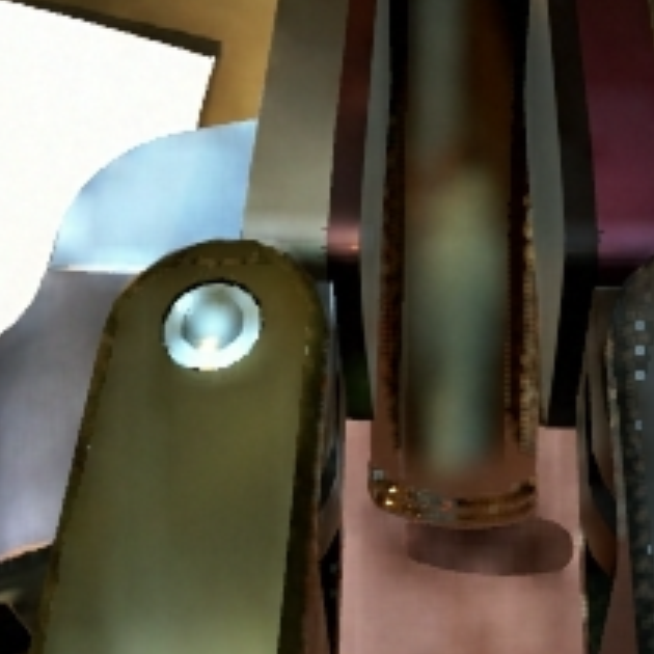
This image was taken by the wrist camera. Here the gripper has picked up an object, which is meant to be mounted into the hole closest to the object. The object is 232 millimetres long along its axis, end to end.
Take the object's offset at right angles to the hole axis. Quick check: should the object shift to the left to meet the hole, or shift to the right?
It should shift to the right.
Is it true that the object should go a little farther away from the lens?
Yes
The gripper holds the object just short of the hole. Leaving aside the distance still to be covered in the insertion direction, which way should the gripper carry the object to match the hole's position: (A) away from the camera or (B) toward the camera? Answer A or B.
A
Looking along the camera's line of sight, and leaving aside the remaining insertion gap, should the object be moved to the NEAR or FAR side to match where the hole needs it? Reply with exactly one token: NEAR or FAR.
FAR
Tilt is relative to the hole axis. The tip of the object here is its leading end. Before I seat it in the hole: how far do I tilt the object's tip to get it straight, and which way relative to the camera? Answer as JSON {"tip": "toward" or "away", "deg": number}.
{"tip": "toward", "deg": 10.7}
